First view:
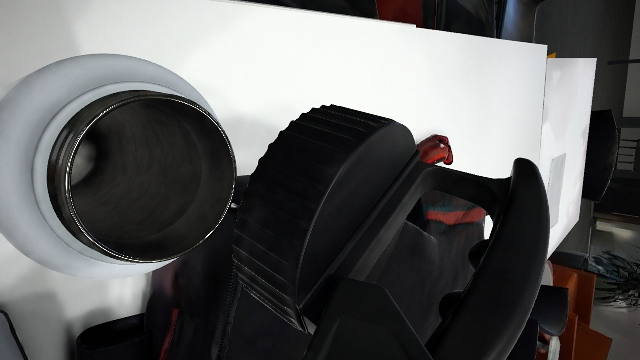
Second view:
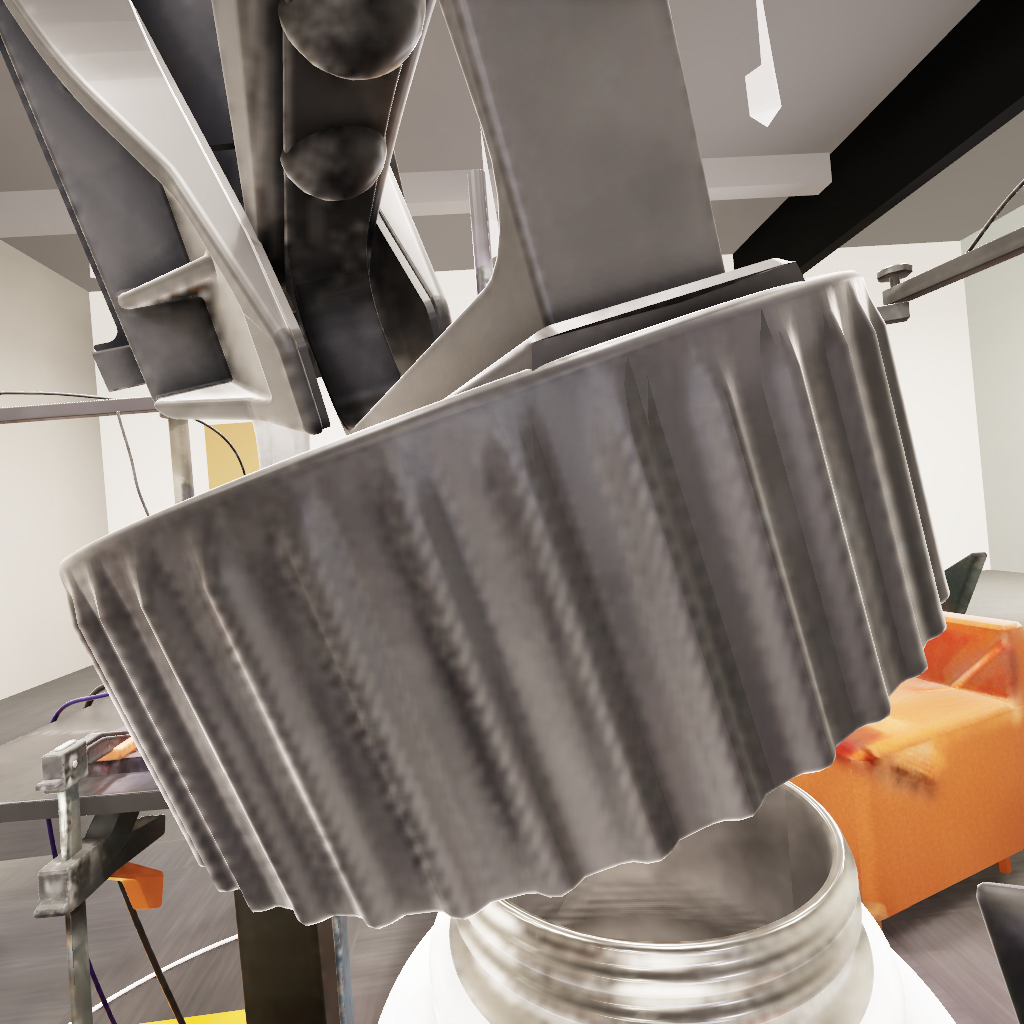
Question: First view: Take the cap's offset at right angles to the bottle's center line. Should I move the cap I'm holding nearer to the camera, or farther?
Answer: I should move it nearer.
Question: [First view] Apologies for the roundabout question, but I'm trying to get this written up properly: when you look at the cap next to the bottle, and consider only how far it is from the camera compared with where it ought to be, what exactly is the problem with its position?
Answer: It's too far from the camera
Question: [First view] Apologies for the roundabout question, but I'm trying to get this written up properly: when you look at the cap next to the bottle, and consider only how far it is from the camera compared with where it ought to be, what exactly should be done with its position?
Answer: Move it closer to the camera
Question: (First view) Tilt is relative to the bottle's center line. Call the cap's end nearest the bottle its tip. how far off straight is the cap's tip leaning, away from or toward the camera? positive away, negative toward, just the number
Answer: -15°
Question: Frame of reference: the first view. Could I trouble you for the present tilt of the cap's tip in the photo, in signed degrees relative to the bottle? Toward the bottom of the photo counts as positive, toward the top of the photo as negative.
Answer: -9°
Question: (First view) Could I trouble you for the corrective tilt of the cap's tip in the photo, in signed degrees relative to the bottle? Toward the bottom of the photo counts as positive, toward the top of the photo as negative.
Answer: +9°
